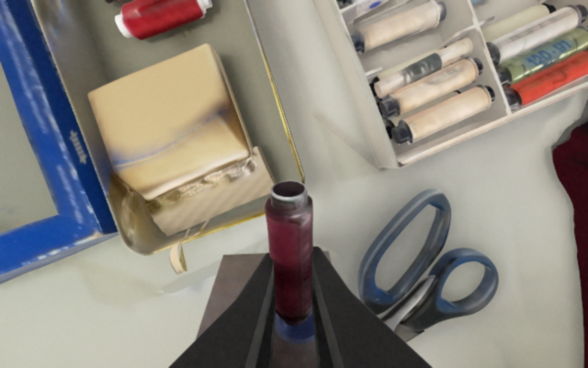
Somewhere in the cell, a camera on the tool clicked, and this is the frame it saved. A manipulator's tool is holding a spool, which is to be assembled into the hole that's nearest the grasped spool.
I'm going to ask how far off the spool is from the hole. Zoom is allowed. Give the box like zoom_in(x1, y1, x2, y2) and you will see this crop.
zoom_in(200, 148, 420, 368)
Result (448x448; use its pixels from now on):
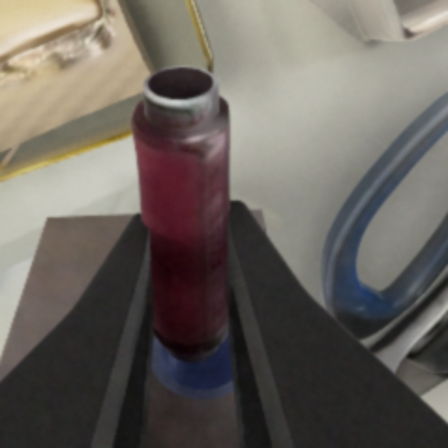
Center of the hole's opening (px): (203, 351)
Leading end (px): (192, 338)
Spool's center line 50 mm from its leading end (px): (182, 137)
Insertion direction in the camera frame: [0.04, 0.91, 0.42]
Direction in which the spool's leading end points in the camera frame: [0.03, 0.88, 0.48]

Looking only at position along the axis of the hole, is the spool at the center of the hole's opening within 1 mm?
Yes
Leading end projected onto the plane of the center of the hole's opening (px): (192, 341)
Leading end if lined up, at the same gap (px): (202, 347)

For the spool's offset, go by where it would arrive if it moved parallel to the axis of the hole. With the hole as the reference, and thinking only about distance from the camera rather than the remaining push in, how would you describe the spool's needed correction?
Closer to the camera

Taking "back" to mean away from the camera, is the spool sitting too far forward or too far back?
too far back

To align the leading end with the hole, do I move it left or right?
Right

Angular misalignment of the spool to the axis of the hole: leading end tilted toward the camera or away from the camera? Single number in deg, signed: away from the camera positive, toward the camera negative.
3.8

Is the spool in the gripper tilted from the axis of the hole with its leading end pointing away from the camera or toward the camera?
Away
